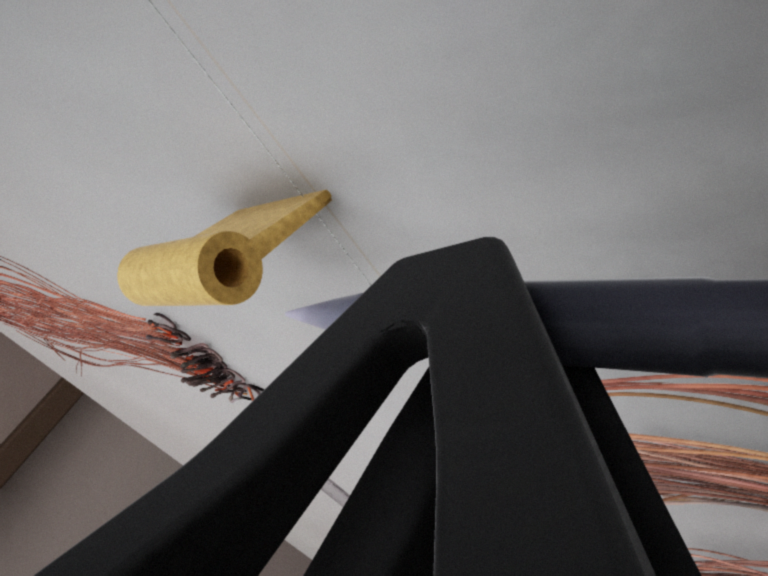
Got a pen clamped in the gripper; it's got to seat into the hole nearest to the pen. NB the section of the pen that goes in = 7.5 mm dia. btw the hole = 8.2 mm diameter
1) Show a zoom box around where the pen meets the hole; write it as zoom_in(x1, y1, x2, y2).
zoom_in(80, 130, 380, 430)
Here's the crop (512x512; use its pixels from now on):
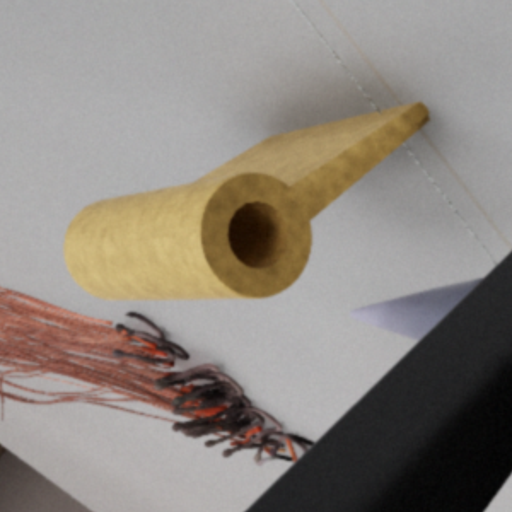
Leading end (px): (352, 314)
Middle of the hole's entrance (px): (258, 235)
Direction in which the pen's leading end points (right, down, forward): [-0.74, 0.01, 0.67]
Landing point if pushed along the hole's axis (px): (194, 313)
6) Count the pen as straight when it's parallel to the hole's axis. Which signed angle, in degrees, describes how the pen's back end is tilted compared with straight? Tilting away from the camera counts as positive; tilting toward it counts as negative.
+3°
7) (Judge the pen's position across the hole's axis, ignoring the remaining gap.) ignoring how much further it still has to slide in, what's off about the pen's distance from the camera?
it's too close
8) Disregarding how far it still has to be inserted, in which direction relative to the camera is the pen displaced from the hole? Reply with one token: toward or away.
toward
